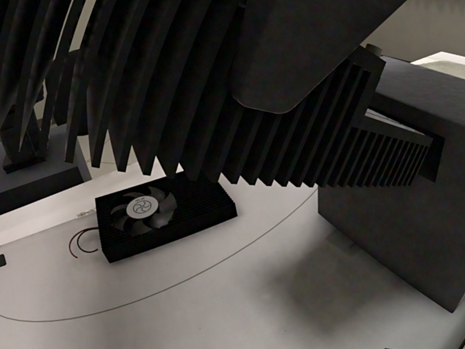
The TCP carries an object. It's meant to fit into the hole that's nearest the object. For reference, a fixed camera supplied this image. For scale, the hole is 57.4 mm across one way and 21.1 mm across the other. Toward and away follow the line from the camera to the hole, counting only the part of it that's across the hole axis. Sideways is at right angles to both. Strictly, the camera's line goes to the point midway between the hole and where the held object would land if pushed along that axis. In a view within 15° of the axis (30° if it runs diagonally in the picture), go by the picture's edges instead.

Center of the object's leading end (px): (367, 134)
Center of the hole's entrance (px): (385, 134)
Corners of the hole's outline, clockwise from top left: (342, 93), (445, 137), (435, 183), (340, 132)
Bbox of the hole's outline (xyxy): [340, 93, 445, 183]
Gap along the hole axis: 8.5 mm
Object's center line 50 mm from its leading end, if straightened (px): (262, 176)
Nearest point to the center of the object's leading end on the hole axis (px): (372, 141)
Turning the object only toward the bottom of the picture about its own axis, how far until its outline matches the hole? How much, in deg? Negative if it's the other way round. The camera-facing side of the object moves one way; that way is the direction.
-1.5
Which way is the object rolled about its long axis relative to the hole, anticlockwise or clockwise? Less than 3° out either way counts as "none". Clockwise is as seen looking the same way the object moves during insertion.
none
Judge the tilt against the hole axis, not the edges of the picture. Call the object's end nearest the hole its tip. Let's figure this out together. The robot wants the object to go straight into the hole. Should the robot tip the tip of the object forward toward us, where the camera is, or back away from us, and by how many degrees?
Forward toward us, 21.5 degrees.
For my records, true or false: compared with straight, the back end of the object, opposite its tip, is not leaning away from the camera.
True
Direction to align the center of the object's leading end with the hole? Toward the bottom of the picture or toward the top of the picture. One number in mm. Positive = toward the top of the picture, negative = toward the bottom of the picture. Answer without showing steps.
-3.5
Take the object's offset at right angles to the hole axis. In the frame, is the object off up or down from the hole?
up
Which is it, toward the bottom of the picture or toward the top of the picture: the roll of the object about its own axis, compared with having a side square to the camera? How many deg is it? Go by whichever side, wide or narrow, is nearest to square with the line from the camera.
Down, 11.3°
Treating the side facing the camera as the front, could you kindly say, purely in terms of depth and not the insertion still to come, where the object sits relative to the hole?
Behind it
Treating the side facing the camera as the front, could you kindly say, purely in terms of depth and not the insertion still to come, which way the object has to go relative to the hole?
Toward the front
